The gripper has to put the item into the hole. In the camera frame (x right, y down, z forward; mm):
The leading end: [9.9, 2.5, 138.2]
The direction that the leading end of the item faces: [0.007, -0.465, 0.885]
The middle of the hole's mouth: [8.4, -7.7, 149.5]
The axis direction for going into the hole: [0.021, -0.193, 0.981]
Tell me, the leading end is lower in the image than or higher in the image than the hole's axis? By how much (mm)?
Lower, 7.7 mm
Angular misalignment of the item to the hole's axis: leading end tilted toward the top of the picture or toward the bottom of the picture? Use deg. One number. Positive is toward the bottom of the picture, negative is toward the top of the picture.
-17
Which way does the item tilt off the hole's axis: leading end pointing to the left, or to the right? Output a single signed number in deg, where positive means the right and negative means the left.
-1
